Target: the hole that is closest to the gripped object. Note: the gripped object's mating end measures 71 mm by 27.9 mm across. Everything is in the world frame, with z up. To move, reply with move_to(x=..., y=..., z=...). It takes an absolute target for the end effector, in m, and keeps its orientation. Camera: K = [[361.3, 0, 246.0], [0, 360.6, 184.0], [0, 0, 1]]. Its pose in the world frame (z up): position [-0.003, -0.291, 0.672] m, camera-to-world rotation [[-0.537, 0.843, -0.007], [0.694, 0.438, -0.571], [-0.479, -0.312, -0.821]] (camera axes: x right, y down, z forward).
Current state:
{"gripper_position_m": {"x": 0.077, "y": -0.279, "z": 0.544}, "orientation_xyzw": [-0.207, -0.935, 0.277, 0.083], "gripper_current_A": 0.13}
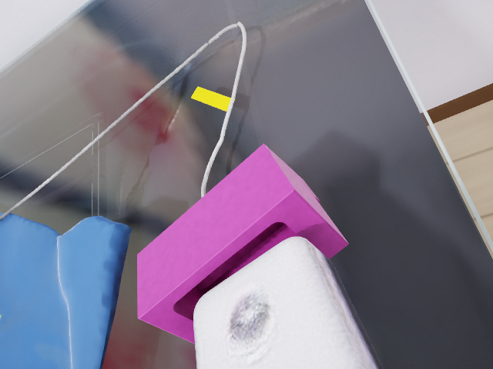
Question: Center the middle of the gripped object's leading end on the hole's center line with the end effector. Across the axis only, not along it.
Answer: move_to(x=0.086, y=-0.282, z=0.544)
